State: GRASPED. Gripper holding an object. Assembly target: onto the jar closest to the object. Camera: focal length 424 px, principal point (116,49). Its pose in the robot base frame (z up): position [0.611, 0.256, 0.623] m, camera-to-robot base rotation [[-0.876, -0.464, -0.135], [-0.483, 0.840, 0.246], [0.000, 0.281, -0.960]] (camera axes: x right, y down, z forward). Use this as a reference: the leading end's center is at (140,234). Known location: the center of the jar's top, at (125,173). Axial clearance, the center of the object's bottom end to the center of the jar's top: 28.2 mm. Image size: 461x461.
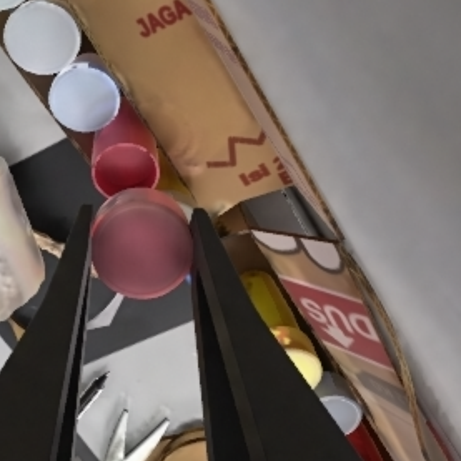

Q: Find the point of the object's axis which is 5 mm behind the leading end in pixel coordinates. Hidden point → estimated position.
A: (141,243)
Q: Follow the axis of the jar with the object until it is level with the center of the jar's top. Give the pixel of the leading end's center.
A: (136,181)
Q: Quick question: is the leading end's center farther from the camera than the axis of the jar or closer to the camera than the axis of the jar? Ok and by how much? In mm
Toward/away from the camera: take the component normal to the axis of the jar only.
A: 3.7 mm farther
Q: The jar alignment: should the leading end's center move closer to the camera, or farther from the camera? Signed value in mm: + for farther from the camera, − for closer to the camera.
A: -3.7
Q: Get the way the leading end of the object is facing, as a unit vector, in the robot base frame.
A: [-0.11, 0.16, -0.98]
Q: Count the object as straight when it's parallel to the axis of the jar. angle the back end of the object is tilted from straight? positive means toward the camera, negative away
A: +11.1°
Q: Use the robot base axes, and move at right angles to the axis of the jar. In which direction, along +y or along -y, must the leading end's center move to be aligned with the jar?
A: -y
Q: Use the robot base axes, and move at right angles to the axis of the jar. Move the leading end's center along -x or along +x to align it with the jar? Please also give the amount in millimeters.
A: 5.3 mm +x
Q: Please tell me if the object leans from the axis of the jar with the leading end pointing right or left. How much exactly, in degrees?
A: 0.4° right
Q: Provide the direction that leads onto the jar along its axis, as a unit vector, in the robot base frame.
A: [0.00, 0.00, -1.00]
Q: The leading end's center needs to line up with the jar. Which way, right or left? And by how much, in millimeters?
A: 3.9 mm left
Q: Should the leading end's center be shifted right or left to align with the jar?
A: left
